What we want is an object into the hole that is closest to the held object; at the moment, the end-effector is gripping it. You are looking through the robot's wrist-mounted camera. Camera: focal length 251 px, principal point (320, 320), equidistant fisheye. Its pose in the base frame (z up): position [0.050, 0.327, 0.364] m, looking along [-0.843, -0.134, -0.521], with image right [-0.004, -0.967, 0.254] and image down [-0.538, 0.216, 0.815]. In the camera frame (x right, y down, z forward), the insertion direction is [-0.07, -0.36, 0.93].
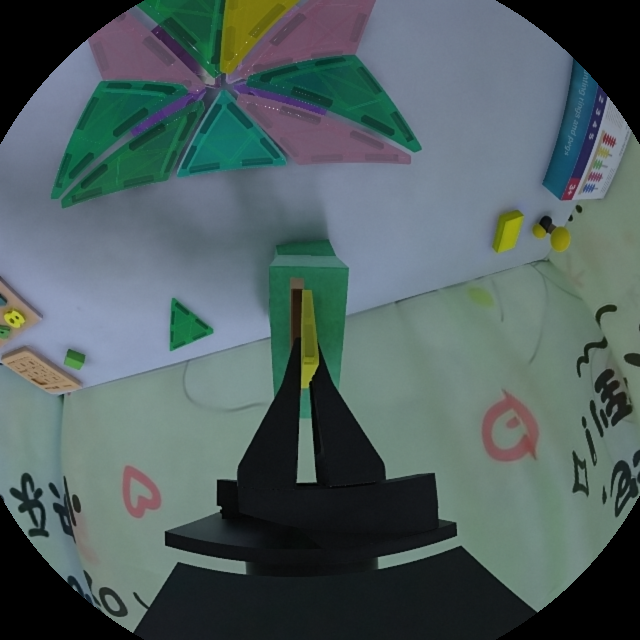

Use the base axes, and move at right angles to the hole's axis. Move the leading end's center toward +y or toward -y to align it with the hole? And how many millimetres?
+y, 5.9 mm
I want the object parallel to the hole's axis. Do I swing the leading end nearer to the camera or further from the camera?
Further
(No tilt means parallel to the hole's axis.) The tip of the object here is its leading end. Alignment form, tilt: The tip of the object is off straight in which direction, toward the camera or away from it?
The tip is off straight by 3.6° toward the camera.
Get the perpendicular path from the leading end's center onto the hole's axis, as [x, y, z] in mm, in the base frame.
[-1.2, 5.9, -0.1]
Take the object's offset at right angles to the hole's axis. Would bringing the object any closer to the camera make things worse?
Yes
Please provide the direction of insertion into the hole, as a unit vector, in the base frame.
[-0.59, -0.13, -0.80]
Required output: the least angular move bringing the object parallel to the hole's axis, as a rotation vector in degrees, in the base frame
[0, 3, -1]
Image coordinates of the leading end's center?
(305, 342)
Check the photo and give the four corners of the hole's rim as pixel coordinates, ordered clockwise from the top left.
(291, 288), (302, 288), (301, 388), (291, 388)
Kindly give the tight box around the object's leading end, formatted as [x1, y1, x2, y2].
[300, 289, 311, 385]
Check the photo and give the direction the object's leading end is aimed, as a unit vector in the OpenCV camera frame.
[-0.06, -0.42, 0.90]
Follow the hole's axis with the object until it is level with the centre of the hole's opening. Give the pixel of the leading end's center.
(305, 340)
